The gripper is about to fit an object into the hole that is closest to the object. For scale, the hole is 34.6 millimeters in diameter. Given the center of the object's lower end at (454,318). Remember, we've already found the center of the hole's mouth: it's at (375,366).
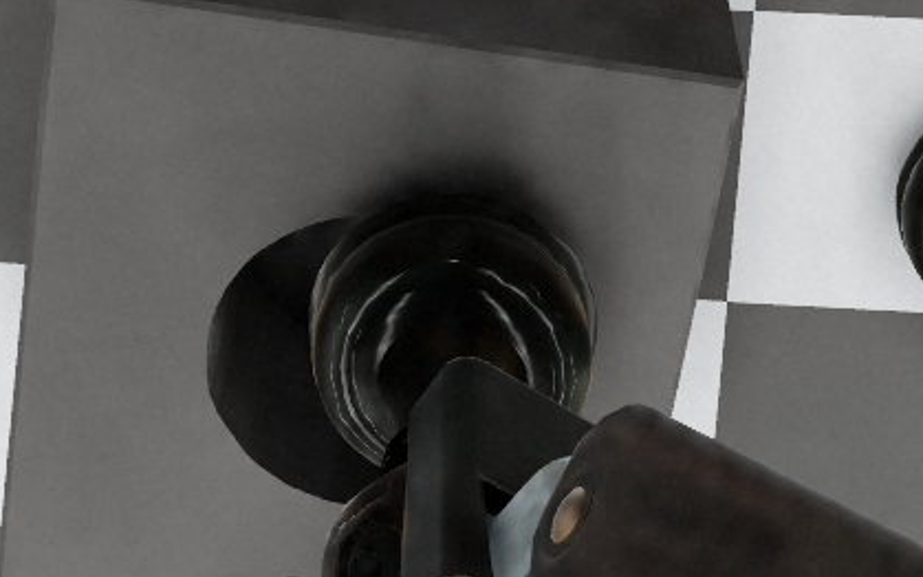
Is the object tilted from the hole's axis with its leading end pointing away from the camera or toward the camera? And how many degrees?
0°
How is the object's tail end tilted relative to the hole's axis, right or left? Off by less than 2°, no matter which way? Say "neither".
neither
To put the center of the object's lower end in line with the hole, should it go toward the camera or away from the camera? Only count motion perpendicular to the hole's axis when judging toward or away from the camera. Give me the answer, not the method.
Away
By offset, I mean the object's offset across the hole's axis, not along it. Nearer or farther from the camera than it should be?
nearer
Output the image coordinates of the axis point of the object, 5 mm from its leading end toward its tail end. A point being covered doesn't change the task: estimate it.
(452,344)
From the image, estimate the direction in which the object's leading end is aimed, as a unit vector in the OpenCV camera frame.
[0.06, -0.38, 0.92]
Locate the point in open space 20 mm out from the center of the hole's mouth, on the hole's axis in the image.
(365,478)
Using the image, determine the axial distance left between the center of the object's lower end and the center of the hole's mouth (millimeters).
4
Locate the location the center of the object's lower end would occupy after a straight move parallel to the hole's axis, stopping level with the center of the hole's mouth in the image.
(455,299)
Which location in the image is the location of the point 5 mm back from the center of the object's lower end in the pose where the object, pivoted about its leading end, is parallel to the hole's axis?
(453,344)
